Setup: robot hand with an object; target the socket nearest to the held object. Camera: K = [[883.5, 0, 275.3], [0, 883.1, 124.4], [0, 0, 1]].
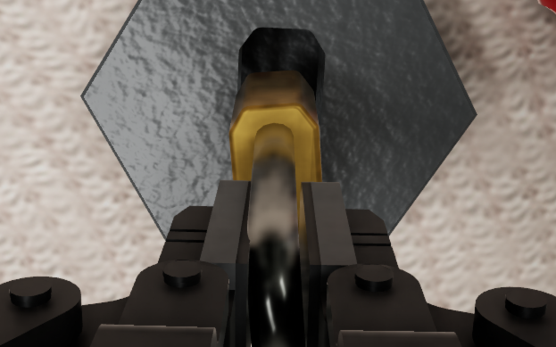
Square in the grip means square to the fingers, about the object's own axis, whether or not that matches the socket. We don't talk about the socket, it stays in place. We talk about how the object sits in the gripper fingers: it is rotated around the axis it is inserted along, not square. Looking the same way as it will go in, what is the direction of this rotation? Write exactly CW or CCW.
CCW
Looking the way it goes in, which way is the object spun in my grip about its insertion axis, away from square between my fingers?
Counterclockwise
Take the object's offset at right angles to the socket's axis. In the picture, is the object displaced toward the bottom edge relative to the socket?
Yes
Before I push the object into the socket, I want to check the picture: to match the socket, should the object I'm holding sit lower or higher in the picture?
higher
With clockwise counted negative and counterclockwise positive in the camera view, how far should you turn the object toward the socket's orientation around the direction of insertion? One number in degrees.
-7°
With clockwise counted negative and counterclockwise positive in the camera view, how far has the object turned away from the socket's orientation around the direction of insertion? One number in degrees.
+7°
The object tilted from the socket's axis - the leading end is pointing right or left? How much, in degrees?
0 degrees
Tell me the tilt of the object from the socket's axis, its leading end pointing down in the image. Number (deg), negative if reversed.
-1
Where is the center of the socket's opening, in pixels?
(279, 106)
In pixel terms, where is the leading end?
(278, 142)
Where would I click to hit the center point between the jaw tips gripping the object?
(278, 248)
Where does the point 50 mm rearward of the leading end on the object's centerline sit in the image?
(277, 223)
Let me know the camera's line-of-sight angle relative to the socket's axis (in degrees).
14 degrees
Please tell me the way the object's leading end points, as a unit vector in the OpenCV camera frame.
[0.00, -0.28, 0.96]
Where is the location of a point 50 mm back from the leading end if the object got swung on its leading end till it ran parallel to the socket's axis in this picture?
(279, 218)
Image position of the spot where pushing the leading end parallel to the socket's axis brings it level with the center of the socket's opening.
(278, 139)
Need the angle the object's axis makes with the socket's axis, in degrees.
1 degree
